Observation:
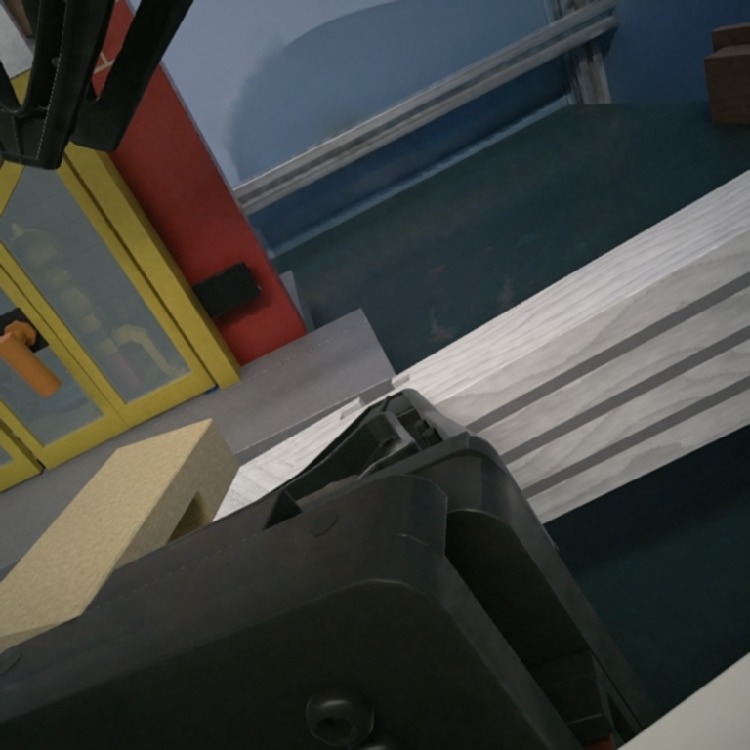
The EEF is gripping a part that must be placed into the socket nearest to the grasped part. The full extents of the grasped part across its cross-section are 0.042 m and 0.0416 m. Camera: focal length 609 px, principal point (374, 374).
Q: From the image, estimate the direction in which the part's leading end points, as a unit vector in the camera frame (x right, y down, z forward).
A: [-0.84, 0.49, 0.23]
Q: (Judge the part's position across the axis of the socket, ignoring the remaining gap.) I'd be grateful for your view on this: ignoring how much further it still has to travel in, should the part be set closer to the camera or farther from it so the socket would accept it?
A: farther
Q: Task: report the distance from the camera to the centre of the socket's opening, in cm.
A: 20.8 cm
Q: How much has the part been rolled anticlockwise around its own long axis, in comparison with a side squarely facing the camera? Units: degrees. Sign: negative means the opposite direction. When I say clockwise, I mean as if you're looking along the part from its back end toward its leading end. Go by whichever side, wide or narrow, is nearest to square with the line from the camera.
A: 27
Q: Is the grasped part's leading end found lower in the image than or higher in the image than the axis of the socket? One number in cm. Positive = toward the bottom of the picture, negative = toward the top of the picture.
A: -0.45
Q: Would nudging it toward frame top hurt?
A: Yes
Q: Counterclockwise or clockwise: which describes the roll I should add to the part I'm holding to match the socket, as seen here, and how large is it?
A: Counterclockwise, 4°.
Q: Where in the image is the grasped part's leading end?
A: (265, 558)
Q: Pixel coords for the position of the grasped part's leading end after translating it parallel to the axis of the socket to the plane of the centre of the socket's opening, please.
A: (184, 578)
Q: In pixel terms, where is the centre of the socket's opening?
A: (206, 588)
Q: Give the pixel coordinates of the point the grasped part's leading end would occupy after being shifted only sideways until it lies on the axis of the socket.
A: (285, 570)
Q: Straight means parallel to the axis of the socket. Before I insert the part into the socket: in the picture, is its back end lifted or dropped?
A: Lifted
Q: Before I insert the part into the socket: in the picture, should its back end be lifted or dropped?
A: Dropped
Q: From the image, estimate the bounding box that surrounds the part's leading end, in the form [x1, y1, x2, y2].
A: [196, 466, 317, 665]
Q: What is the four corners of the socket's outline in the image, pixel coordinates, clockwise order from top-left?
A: (197, 490), (259, 585), (216, 699), (135, 593)
